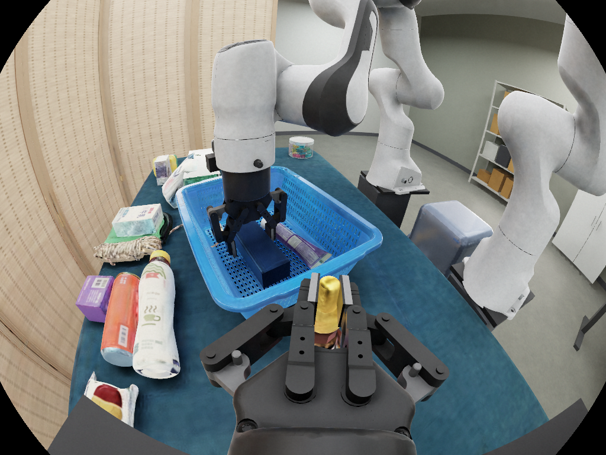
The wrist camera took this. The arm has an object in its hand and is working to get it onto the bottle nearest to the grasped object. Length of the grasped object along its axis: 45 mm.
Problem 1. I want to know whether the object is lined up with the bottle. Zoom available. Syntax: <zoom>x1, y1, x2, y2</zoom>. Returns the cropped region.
<zoom>270, 260, 370, 360</zoom>
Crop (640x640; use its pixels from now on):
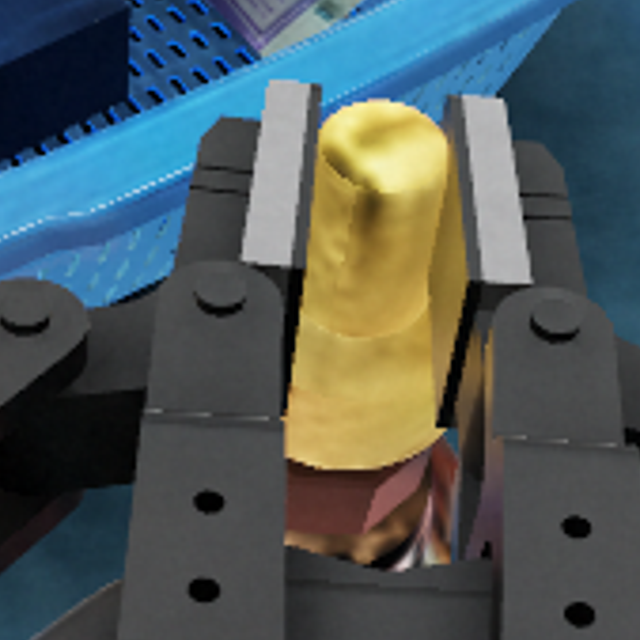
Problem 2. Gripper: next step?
Tilt the object's rear end 3° toward the viewer, pivoting on its lower end. Move the object 4.1 mm toward the viewer. Then slide it straight on.
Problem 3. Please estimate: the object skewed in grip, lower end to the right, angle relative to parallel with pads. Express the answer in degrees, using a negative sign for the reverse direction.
-1
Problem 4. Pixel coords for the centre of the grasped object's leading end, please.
x=340, y=368
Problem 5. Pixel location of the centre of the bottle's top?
x=333, y=400
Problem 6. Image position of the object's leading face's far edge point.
x=363, y=274
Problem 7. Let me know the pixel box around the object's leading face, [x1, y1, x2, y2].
[213, 271, 466, 474]
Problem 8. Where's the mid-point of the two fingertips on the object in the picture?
x=375, y=183
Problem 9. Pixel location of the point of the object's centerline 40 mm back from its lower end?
x=379, y=173
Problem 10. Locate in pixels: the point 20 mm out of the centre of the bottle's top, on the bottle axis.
x=353, y=321
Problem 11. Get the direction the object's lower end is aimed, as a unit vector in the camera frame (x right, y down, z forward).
[-0.06, 0.84, 0.54]
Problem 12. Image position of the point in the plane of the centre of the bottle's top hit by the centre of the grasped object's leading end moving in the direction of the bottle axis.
x=338, y=376
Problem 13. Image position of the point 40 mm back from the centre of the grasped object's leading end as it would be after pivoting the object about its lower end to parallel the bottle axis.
x=382, y=189
